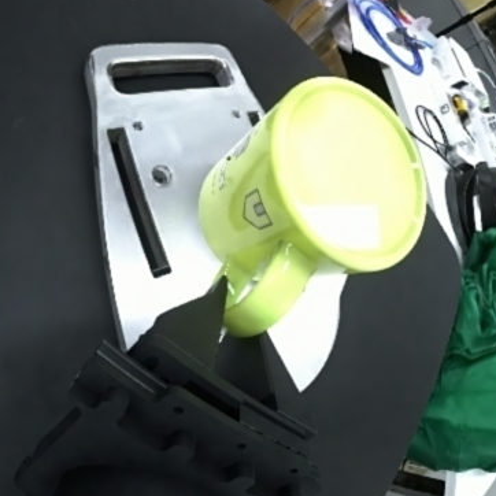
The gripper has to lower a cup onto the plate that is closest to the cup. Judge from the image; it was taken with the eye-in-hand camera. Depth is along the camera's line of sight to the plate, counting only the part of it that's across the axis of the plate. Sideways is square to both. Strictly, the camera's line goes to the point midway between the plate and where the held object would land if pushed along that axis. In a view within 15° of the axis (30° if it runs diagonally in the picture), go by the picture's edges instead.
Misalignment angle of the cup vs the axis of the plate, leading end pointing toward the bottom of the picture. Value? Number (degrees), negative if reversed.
0
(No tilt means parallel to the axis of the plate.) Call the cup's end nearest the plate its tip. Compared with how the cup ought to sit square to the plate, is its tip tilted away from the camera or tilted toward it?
Away from the camera
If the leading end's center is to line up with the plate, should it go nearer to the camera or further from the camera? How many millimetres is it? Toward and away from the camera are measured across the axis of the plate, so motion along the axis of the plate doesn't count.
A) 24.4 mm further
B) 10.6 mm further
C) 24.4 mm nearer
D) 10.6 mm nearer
D
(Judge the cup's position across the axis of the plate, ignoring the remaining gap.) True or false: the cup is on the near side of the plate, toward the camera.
False
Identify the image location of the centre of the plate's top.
[224, 206]
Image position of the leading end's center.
[262, 213]
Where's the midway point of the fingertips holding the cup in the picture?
[233, 296]
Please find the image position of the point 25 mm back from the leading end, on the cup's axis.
[281, 204]
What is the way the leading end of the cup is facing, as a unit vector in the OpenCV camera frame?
[-0.40, 0.17, 0.90]
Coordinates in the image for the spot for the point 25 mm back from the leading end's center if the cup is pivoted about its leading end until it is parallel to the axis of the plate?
[286, 201]
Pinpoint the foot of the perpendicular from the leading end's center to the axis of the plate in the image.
[237, 197]
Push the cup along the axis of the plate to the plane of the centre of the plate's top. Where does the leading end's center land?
[248, 221]
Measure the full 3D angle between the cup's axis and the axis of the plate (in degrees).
9
